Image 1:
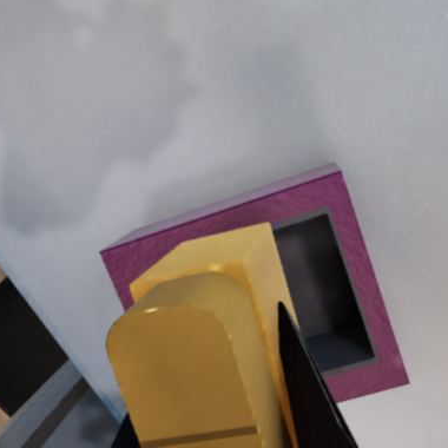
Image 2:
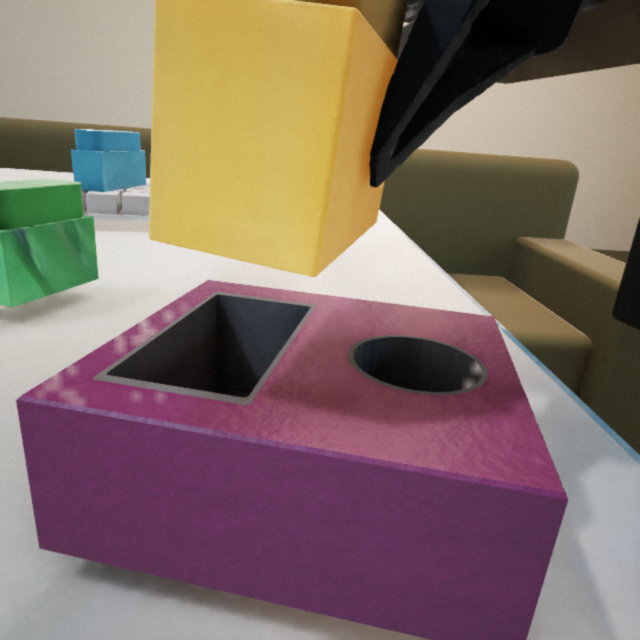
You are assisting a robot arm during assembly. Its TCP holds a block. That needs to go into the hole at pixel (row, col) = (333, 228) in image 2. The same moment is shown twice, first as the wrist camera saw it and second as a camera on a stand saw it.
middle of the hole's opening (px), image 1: (312, 299)
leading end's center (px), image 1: (250, 319)
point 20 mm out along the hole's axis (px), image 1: (313, 320)
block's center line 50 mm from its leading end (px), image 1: (206, 416)
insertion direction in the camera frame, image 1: [0.07, -0.20, 0.98]
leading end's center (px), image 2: (287, 229)
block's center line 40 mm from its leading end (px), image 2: (314, 26)
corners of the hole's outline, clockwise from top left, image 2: (104, 374), (216, 294), (311, 306), (247, 398)
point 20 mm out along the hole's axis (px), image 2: (229, 263)
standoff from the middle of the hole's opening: 33 mm
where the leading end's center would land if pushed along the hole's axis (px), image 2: (281, 362)
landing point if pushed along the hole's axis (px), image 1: (259, 284)

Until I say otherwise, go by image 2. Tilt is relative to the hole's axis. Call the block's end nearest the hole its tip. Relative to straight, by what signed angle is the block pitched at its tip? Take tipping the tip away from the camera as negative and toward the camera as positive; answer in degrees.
-2°

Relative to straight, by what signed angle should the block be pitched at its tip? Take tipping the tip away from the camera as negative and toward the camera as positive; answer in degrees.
+2°

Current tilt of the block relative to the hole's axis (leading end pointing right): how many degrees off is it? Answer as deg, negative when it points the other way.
-4

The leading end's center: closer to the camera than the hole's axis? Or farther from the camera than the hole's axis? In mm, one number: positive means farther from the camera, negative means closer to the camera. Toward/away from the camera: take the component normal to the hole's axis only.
-18

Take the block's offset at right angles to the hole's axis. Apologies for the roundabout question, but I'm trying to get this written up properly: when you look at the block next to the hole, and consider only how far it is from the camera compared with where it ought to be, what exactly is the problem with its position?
It's too close to the camera

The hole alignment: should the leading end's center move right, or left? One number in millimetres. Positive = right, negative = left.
-14

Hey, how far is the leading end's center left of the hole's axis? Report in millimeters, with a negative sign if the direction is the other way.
-14

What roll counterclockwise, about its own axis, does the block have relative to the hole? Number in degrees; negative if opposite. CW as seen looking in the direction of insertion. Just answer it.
-4

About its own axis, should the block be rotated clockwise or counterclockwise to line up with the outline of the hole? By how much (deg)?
counterclockwise, 4°
